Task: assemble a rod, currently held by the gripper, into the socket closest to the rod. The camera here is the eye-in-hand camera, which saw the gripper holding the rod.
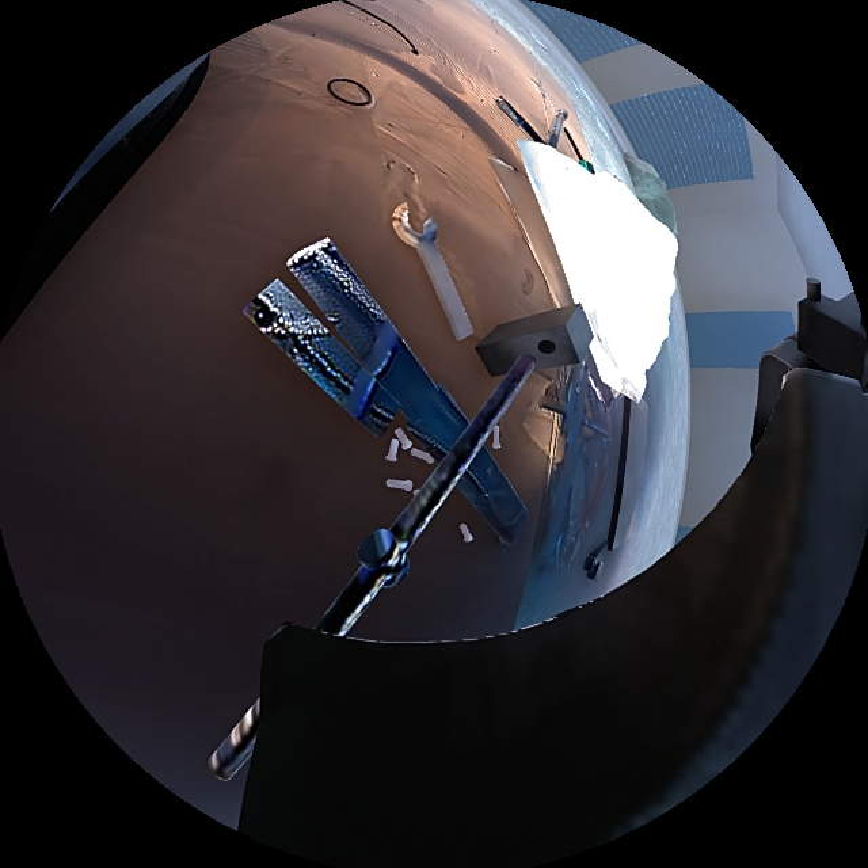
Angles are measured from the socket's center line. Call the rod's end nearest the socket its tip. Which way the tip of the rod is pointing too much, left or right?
It points too much to the left.
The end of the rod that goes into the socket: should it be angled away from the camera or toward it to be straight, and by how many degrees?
Toward the camera, 3°
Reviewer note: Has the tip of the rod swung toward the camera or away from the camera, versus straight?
The tip has swung 3° away from the camera.
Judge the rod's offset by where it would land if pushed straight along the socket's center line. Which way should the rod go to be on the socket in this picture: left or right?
right
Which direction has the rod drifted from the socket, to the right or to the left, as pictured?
It has drifted to the left.
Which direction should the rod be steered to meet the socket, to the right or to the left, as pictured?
It should be steered to the right.
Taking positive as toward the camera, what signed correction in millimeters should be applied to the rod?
-2.8 mm
